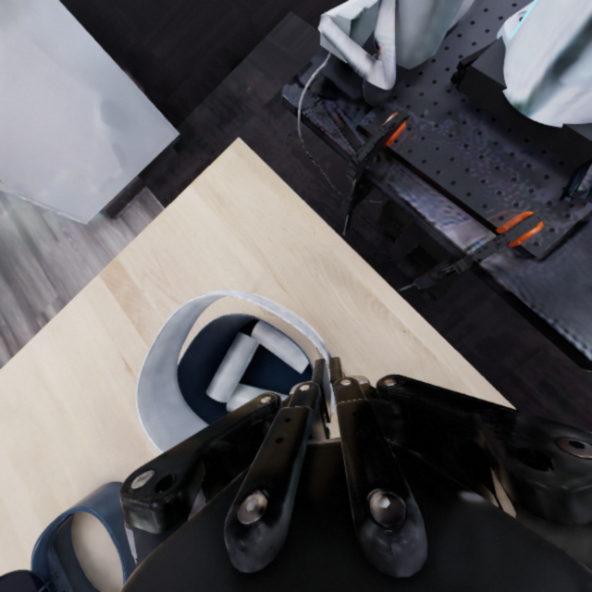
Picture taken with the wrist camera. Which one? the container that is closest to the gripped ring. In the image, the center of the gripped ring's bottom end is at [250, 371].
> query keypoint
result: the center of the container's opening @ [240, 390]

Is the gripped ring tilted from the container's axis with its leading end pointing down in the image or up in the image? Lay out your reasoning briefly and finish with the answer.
Leading end at [250, 371]
30 mm back along its center line: [236, 389]
If it were straight, that would be at [234, 381]
The difference has a component of 7.5 px down in the image
At about 1.46 px/mm, that's 7.5 / 1.46 = 5.1 mm
Its back end leans asin(5.1 / 30) = 10° that way, so its leading end points up in the image
Answer: up

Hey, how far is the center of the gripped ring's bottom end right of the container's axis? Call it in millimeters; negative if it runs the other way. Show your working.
Leading end at [250, 371], container at [240, 390]
Gap along the axis ≈ 14.9 mm
Pushed straight in, it lands at [256, 367]
Its miss has a component of 15.5 px right
Scale that way ≈ 1.03 px/mm
Offset = 15.5 / 1.03 = 15.0 mm
Answer: 15.0

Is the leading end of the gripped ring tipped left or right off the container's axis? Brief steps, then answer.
Leading end at [250, 371]
30 mm back along its center line: [236, 389]
If it were straight, that would be at [234, 381]
The difference has a component of 2.0 px right
At about 1.33 px/mm, that's 2.0 / 1.33 = 1.5 mm
Its back end leans asin(1.5 / 30) = 3° that way, so its leading end points left
Answer: left

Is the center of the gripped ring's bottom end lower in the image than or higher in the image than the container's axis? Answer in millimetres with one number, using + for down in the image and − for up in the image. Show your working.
Leading end at [250, 371], container at [240, 390]
Gap along the axis ≈ 14.9 mm
Pushed straight in, it lands at [256, 367]
Its miss has a component of 23.6 px up in the image
Scale that way ≈ 1.13 px/mm
Offset = 23.6 / 1.13 = 20.9 mm
Answer: -20.9

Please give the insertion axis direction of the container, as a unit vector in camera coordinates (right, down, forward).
[0.16, 0.11, 0.98]

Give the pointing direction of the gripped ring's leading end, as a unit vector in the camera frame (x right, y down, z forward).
[0.11, -0.06, 0.99]

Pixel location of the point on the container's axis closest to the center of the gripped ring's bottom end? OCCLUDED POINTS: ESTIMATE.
[232, 396]
